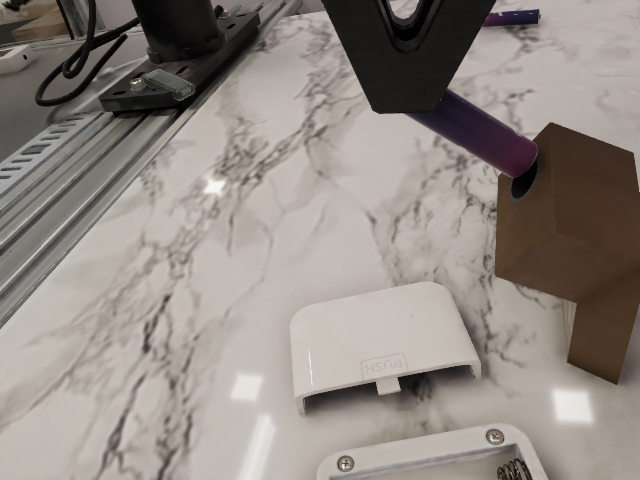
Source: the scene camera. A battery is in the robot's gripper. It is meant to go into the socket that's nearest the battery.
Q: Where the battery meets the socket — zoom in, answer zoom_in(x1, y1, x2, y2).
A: zoom_in(370, 70, 580, 280)
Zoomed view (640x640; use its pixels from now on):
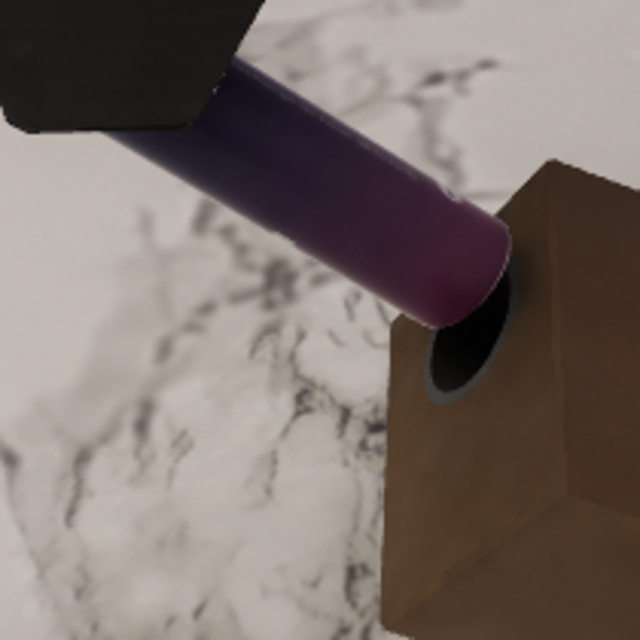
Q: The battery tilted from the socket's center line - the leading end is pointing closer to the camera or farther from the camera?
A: Farther
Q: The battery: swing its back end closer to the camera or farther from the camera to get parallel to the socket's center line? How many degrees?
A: Farther, 6 deg
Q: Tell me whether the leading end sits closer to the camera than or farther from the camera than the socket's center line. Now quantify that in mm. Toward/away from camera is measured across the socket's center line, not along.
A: Closer, 2.9 mm
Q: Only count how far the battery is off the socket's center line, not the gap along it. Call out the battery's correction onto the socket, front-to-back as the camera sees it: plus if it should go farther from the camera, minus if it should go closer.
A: +2.9 mm
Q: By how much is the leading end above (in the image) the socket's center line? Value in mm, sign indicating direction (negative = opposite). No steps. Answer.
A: 3.9
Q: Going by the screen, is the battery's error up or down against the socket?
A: The error is up on the screen.
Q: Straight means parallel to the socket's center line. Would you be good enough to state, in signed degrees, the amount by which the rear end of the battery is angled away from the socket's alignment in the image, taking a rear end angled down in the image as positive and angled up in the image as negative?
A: -10°
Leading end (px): [469, 278]
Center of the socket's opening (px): [469, 328]
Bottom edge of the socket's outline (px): [440, 391]
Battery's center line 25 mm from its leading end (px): [227, 130]
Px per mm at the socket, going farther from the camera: 5.1
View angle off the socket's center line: 65 deg
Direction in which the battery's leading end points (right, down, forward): [0.87, 0.43, 0.25]
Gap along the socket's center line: 3.2 mm
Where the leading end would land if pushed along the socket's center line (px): [503, 290]
